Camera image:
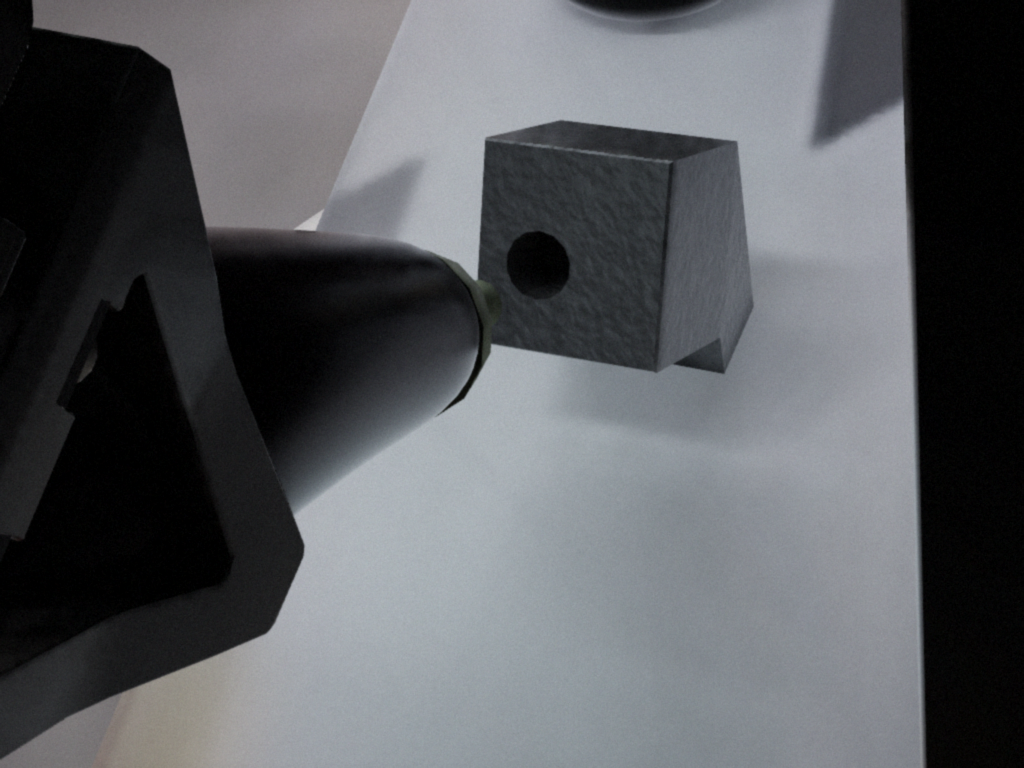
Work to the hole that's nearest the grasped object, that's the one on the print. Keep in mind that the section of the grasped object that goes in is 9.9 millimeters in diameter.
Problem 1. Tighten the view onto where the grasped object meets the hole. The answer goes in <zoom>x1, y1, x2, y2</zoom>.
<zoom>390, 140, 640, 390</zoom>
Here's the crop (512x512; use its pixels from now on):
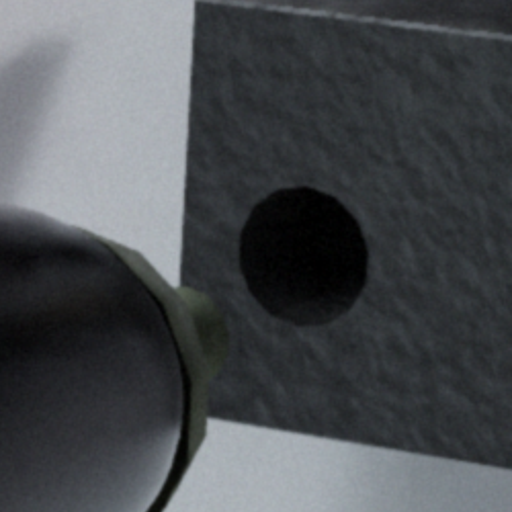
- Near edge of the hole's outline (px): [363, 233]
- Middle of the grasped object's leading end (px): [184, 336]

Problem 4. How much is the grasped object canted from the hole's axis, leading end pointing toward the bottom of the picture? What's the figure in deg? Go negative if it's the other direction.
-1
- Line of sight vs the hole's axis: 27°

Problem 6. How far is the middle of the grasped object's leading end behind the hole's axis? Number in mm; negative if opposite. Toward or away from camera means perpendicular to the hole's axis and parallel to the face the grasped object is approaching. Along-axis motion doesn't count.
1.2

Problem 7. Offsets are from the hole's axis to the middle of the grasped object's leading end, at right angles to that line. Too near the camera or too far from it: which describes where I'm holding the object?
Too far from it.
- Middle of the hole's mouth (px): [302, 256]
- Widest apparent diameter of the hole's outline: 142 px
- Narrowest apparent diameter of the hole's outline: 126 px
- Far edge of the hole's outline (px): [243, 279]
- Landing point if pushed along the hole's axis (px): [302, 289]

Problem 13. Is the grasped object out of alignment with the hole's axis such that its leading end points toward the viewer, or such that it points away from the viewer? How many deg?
Toward, 1°

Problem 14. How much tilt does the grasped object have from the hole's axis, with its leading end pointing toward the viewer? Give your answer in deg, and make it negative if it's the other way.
1
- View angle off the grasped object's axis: 30°
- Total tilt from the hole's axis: 1°
